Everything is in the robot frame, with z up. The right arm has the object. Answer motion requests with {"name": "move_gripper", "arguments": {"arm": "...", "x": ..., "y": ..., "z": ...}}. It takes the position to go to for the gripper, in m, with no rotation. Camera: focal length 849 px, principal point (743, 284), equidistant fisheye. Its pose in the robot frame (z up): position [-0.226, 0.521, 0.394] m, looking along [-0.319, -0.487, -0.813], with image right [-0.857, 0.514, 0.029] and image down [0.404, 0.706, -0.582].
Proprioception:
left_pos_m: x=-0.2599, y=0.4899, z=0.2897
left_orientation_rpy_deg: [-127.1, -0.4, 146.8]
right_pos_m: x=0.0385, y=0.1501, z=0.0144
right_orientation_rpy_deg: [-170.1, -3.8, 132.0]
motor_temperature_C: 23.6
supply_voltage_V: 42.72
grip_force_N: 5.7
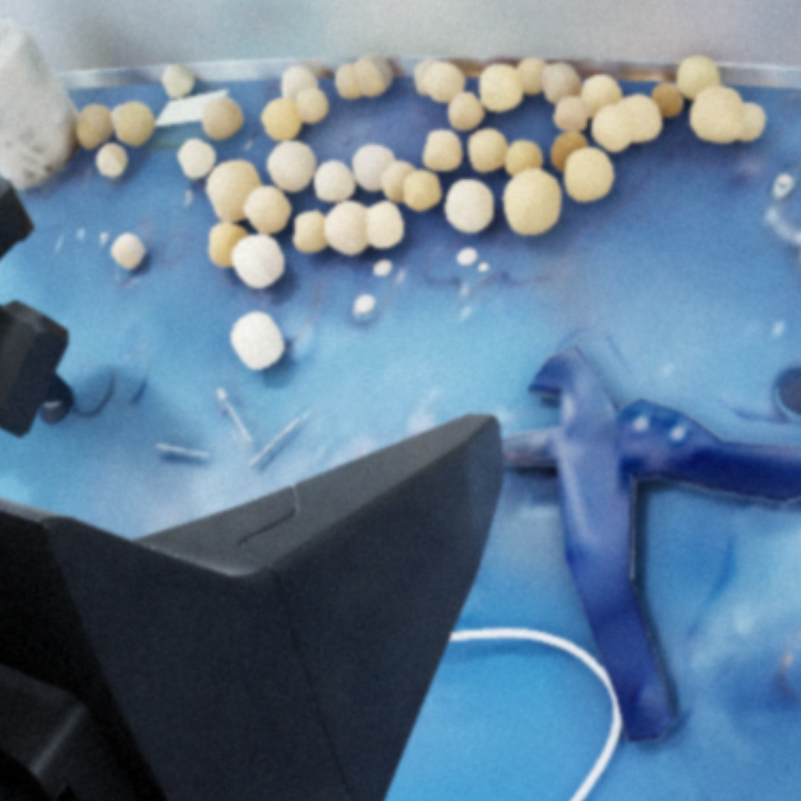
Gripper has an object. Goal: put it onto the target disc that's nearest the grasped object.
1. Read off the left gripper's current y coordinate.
0.4899
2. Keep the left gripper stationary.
{"name": "move_gripper", "arguments": {"arm": "left", "x": -0.2599, "y": 0.4899, "z": 0.2897}}
